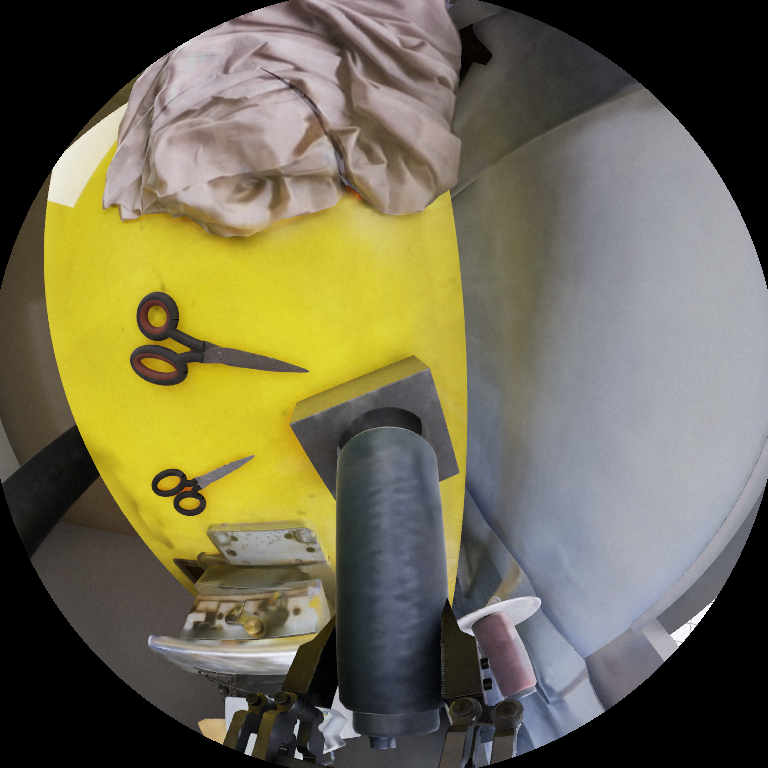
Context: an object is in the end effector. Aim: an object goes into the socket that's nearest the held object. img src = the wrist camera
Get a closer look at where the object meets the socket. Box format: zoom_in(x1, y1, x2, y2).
zoom_in(200, 370, 590, 760)
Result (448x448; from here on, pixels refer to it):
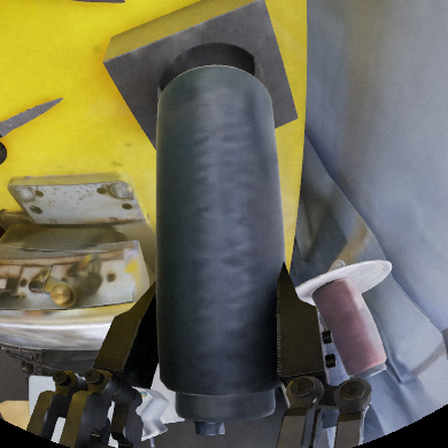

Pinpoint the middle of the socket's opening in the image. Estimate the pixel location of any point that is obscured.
[212, 93]

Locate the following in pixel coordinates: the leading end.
[214, 106]

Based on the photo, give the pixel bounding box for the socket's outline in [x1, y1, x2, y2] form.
[157, 42, 265, 135]

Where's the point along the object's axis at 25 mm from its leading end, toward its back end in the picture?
[215, 135]

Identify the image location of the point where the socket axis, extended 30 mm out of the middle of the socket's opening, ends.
[221, 118]

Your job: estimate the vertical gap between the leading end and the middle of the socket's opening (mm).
16.1

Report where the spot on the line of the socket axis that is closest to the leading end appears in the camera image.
[217, 106]

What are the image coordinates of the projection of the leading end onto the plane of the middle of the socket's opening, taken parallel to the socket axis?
[210, 93]

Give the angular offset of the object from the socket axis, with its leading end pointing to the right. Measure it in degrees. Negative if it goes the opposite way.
10

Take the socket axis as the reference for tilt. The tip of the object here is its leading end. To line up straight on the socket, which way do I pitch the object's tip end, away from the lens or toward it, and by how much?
Away from the lens, 7°
